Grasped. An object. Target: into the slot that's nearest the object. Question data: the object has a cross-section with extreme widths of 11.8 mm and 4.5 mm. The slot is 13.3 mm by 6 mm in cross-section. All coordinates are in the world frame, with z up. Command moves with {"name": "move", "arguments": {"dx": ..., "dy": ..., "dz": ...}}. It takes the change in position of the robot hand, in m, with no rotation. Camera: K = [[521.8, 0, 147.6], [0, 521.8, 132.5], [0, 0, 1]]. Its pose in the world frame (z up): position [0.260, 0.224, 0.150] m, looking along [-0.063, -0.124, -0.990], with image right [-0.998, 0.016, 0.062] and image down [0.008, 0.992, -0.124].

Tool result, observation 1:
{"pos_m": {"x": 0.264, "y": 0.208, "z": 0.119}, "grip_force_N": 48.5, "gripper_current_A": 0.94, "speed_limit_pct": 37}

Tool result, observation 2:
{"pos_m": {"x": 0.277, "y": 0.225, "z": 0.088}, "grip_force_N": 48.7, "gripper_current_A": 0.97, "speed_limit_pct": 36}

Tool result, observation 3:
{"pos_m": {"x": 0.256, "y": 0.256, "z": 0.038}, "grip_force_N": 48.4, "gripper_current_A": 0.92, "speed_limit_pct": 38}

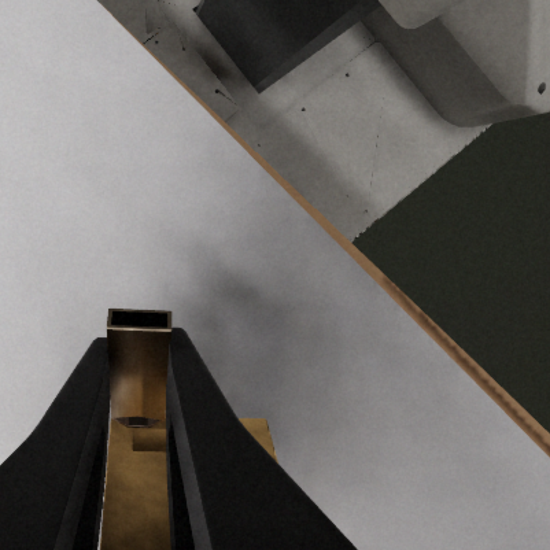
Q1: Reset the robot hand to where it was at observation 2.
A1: {"name": "move", "arguments": {"dx": 0.021, "dy": -0.031, "dz": 0.050}}

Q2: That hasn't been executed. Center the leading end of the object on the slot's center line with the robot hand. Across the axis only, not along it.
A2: {"name": "move", "arguments": {"dx": -0.005, "dy": 0.002, "dz": 0.003}}
